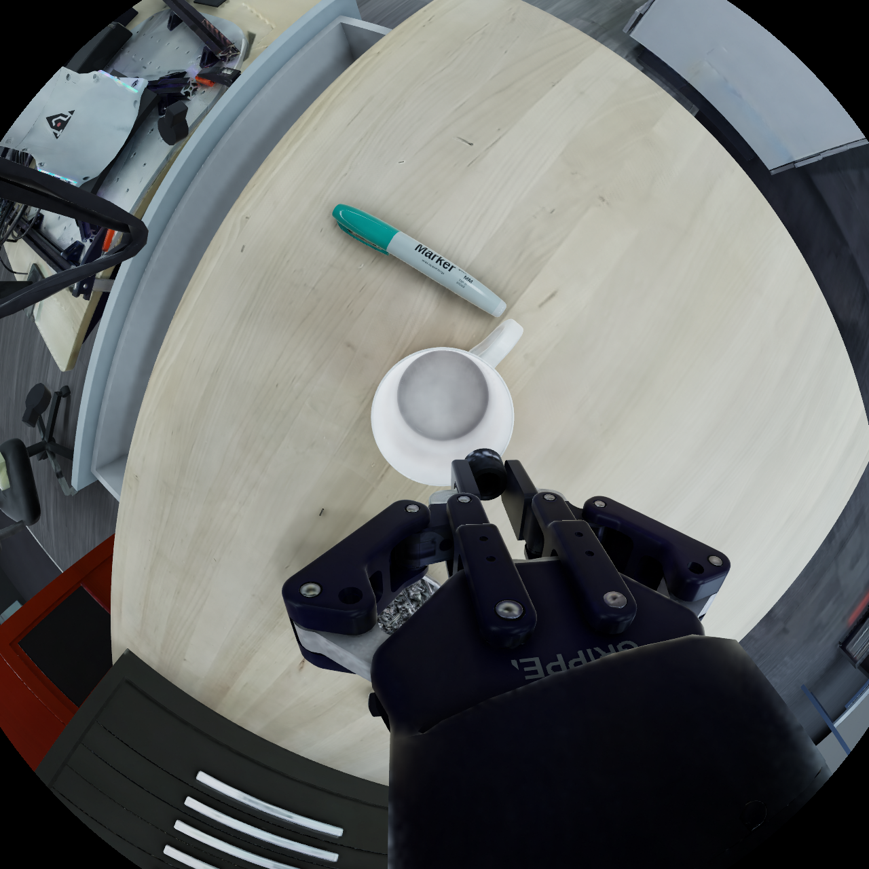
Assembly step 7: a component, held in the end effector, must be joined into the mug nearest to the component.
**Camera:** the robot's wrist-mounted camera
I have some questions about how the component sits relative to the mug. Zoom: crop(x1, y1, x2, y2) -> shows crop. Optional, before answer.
crop(270, 280, 620, 630)
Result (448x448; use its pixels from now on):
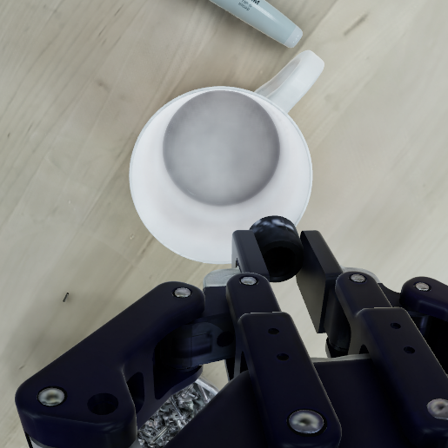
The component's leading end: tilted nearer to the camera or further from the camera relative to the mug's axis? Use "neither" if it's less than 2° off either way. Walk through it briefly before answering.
If it were straight, the component would be seen about 22° from end-on
It's seen about 32° from end-on
Its tail end leans 32 - 22 = 10° further from the camera, so its leading end points nearer to the camera
Final answer: nearer
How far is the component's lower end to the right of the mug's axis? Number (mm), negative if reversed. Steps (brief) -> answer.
Leading end at (271, 238), mug at (220, 179)
Gap along the axis ≈ 5.8 mm
Pushed straight in, it lands at (270, 233)
Its miss has a component of 41.7 px to the right
Scale that way ≈ 2.54 px/mm
Offset = 41.7 / 2.54 = 16.4 mm
Final answer: 16.4
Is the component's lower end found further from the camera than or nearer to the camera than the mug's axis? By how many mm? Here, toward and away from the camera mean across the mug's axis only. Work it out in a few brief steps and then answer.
Leading end at (271, 238), mug at (220, 179)
Gap along the axis ≈ 5.8 mm
Pushed straight in, it lands at (270, 233)
Its miss has a component of 60.1 px further from the camera
Scale that way ≈ 2.42 px/mm
Offset = 60.1 / 2.42 = 24.8 mm
Final answer: 24.8 mm further
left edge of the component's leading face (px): (245, 242)
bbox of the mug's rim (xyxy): [132, 89, 309, 261]
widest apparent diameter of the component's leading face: 52 px
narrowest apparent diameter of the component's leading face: 43 px
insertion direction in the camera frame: [0.03, -0.28, 0.96]
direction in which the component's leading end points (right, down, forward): [-0.03, -0.44, 0.90]
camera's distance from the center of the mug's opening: 17.9 cm
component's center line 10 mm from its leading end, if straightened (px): (274, 248)
